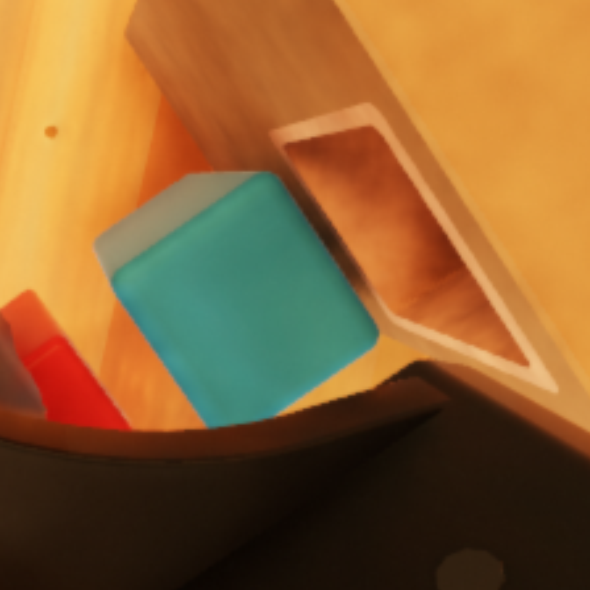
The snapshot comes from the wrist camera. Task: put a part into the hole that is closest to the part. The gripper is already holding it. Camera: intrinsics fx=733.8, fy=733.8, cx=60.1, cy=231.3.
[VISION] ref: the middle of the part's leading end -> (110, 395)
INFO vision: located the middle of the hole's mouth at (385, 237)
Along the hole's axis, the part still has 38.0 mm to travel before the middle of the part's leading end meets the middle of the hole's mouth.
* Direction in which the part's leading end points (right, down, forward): [0.80, -0.59, 0.06]
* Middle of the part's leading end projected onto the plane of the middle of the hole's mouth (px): (372, 221)
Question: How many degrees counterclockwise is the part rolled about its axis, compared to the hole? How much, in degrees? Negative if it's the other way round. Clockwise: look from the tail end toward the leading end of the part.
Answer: -7
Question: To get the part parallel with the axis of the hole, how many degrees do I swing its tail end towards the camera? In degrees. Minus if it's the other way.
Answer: -5
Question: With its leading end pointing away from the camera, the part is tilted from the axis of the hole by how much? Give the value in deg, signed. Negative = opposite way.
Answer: 5
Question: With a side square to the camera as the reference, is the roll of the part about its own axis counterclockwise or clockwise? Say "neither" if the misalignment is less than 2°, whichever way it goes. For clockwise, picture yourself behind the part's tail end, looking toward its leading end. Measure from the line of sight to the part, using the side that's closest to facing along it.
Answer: Clockwise
